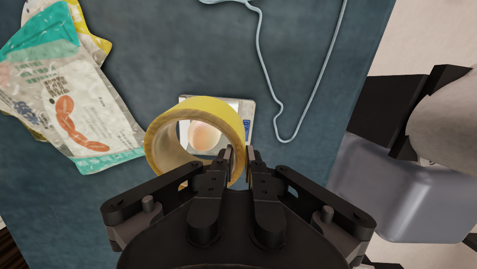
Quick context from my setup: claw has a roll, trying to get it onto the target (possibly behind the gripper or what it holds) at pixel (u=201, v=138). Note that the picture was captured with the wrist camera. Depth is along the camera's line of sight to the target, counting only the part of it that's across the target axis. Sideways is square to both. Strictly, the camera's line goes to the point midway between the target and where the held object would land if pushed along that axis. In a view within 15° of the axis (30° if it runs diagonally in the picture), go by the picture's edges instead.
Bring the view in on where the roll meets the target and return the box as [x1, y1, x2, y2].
[140, 60, 280, 200]
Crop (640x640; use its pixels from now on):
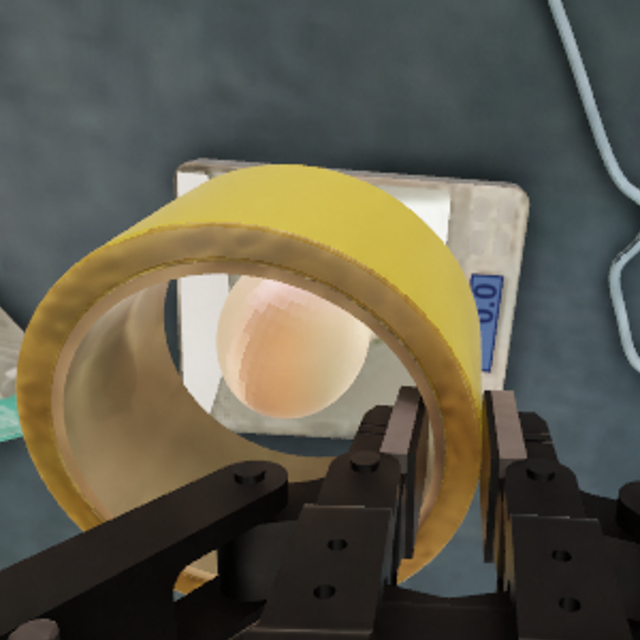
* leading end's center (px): x=304, y=342
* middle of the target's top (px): x=280, y=358
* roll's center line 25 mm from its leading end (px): x=282, y=385
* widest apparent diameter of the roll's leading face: 362 px
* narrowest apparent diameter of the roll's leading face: 310 px
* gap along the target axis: 8.2 mm
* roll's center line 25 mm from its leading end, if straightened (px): x=287, y=375
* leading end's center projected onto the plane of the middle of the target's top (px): x=309, y=333
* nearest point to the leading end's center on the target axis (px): x=275, y=368
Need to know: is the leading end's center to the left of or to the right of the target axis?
right
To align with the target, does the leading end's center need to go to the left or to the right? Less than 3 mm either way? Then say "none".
left
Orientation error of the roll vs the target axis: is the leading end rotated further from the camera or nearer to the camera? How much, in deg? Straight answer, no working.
7° nearer
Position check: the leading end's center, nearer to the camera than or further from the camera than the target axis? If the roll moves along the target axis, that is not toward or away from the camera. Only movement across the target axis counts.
nearer
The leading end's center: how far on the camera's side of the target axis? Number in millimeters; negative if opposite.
11.7
